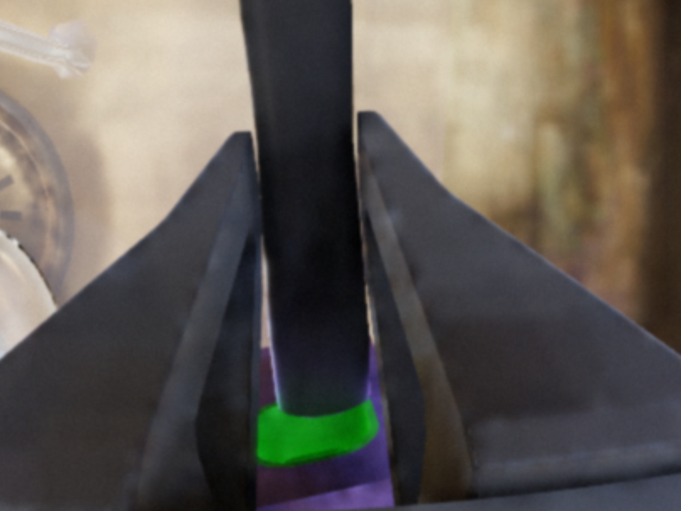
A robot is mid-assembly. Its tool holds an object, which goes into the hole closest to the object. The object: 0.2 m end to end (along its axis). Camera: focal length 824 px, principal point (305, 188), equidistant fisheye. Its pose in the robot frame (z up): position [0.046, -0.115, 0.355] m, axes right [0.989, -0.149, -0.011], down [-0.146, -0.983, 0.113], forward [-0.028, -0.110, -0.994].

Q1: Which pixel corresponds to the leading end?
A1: (323, 405)

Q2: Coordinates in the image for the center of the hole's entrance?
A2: (309, 427)

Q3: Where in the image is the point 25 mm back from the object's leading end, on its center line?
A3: (316, 301)

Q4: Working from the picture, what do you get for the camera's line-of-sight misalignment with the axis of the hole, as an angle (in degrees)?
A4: 44.9°

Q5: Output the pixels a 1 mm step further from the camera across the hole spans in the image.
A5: 3.8

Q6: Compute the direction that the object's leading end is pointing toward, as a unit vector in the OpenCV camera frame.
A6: [0.06, 0.86, 0.51]

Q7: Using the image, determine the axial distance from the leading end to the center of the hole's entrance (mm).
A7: 1.8 mm

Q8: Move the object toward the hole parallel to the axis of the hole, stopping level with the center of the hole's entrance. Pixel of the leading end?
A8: (325, 412)

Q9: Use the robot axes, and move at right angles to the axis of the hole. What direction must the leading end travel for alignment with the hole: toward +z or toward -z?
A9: +z

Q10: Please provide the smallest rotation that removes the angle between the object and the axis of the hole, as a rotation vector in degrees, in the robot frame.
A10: [-2, -2, 5]

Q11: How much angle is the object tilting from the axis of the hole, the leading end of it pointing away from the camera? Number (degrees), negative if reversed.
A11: 2.2

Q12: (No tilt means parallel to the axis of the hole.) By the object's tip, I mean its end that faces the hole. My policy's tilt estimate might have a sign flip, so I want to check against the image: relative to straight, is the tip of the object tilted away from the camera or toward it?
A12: The tip is tilted away from the camera.

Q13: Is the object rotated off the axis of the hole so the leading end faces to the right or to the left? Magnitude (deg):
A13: Left, 4.7°

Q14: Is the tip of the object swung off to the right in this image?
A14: No.

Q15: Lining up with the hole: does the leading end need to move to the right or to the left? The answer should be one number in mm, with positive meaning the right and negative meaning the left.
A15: -3.4

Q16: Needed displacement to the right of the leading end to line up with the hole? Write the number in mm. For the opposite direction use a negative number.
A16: -3.4

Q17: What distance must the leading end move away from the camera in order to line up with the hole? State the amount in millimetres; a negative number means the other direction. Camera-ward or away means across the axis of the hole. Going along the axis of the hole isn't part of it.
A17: -3.2

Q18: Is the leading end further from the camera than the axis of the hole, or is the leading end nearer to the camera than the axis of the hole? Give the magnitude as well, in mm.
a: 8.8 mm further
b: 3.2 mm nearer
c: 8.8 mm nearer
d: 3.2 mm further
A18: d

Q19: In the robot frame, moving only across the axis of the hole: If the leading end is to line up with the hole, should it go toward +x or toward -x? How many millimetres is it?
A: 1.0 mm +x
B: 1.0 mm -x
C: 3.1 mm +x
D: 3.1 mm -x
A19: D

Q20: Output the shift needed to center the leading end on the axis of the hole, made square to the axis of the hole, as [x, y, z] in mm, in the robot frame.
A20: [-3.1, -1.3, 3.2]

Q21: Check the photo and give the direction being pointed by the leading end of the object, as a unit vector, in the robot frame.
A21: [-0.08, -0.91, -0.41]
